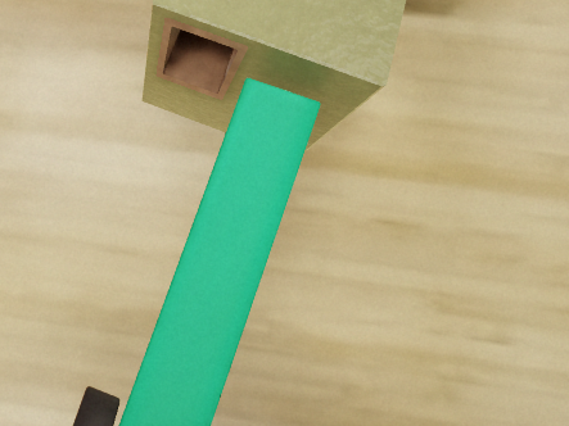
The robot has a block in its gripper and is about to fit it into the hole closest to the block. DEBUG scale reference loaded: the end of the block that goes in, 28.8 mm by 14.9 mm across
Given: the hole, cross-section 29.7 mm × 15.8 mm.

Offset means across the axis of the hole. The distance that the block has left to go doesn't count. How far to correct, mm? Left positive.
21 mm
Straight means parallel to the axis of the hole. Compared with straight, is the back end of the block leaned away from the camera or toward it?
Away from the camera
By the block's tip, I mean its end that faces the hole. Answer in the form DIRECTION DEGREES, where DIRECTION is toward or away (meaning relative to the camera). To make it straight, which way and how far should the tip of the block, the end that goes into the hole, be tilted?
away 14
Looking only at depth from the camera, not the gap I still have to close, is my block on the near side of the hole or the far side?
It's on the near side.
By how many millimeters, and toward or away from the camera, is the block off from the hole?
14 mm toward the camera.
